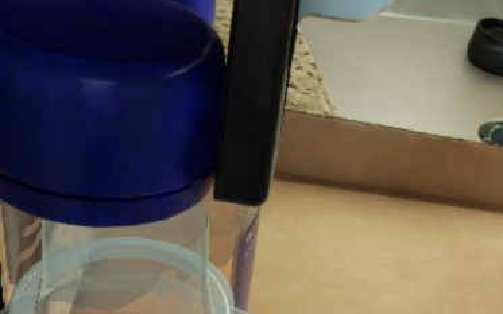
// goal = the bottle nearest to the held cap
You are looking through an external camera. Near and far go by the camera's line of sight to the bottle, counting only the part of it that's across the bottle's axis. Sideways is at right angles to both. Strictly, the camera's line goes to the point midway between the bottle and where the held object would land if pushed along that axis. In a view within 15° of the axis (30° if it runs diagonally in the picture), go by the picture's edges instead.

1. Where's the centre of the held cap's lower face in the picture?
(101,169)

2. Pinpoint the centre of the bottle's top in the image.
(128,213)

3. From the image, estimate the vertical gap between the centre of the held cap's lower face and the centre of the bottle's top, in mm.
10

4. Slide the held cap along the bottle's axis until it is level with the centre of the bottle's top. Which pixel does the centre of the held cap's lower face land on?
(102,223)

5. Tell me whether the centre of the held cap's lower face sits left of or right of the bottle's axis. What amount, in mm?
3 mm left

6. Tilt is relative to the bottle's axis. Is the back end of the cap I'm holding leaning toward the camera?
No.

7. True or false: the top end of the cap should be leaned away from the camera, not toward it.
False

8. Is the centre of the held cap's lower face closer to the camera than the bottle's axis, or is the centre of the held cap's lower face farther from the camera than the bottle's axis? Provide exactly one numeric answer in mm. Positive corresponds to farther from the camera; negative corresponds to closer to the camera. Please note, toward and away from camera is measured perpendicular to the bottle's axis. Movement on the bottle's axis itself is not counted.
-3

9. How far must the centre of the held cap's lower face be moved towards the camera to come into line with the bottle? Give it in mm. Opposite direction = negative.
-3

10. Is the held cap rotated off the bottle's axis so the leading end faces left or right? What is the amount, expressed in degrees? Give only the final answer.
1 deg left
